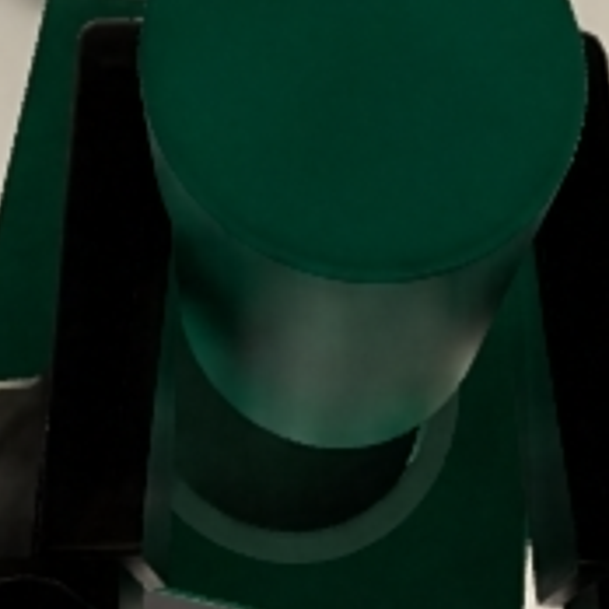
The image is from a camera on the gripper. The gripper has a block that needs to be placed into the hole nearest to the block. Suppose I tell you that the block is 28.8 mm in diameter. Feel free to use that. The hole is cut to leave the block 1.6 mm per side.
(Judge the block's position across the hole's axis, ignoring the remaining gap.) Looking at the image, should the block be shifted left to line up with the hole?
Yes
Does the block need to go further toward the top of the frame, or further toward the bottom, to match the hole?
Further toward the bottom
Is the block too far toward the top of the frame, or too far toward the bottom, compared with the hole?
Too far toward the top
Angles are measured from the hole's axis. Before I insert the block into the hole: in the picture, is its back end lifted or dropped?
Lifted
